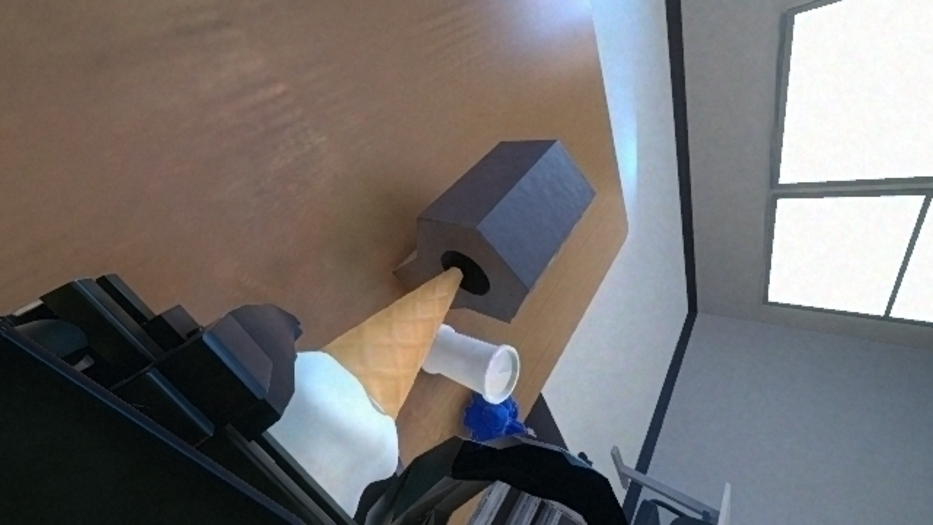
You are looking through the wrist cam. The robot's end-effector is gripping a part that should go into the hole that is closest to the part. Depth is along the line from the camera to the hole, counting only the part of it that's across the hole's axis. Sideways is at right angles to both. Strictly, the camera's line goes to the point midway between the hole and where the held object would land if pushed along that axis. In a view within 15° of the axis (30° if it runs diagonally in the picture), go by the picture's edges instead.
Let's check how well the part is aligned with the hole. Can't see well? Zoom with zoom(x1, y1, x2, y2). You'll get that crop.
zoom(250, 220, 530, 500)
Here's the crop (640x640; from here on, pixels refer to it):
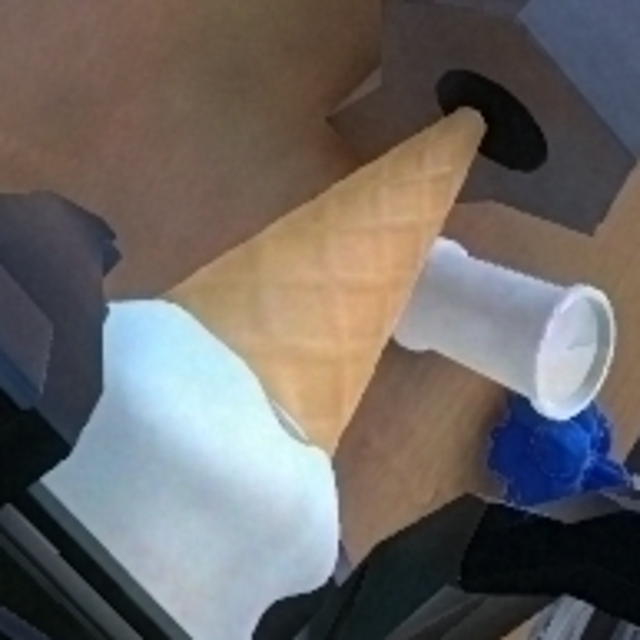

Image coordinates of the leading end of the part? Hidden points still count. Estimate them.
(476, 115)

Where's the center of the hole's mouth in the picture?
(490, 122)

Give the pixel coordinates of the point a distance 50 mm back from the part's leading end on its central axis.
(252, 368)

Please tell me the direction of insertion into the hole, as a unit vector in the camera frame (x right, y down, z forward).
[0.57, -0.65, 0.51]

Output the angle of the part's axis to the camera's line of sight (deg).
57 degrees

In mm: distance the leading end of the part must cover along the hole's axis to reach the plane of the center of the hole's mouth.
3.7 mm

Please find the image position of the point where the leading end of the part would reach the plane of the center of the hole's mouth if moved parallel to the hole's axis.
(489, 100)

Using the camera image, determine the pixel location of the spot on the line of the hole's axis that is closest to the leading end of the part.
(477, 137)

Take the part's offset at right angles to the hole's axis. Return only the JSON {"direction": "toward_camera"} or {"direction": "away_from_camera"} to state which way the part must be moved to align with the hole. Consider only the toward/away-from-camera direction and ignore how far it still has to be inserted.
{"direction": "away_from_camera"}

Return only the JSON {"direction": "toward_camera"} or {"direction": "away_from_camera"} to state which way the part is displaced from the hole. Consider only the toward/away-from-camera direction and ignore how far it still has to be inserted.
{"direction": "toward_camera"}

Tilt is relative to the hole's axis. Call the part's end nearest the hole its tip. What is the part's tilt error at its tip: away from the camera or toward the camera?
The tip is off by 5° away from the camera.

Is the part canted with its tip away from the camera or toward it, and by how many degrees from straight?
Tip away from the camera, 5°
